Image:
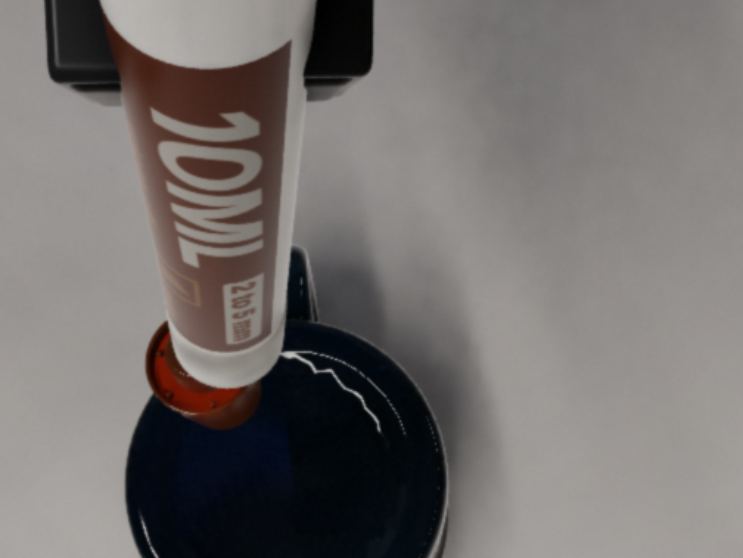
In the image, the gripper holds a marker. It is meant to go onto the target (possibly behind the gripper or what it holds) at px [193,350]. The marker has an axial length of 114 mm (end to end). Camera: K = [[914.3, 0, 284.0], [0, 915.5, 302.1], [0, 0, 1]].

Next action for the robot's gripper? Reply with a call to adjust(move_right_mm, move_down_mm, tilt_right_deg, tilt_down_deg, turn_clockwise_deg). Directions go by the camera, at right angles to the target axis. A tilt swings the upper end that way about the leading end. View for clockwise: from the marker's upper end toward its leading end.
adjust(-6.1, 1.6, -9, 3, 0)
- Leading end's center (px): (228, 336)
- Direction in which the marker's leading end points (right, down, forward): [-0.04, 0.38, 0.92]
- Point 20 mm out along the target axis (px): (164, 310)
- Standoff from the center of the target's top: 2 mm
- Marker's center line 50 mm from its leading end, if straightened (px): (151, 199)
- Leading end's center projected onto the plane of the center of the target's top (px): (230, 340)
